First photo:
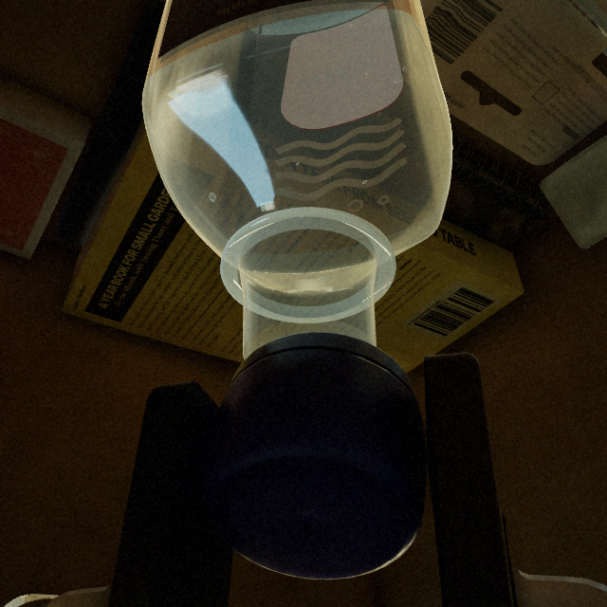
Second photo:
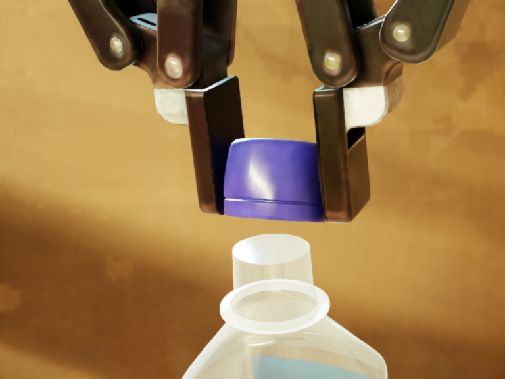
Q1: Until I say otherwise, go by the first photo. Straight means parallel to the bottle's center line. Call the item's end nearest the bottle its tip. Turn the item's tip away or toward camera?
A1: toward

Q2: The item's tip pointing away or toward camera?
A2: away

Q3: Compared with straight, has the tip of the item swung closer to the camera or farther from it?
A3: farther

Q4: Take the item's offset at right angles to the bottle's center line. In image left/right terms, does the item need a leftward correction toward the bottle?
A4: Yes

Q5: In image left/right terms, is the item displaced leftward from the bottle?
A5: No

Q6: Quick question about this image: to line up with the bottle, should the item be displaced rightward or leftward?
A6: It should be displaced leftward.

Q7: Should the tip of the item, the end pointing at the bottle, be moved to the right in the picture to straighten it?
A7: No

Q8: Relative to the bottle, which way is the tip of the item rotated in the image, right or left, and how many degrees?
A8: Right, 5.9 degrees

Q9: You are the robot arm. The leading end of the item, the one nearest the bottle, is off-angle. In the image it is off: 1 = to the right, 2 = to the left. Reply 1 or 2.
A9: 1
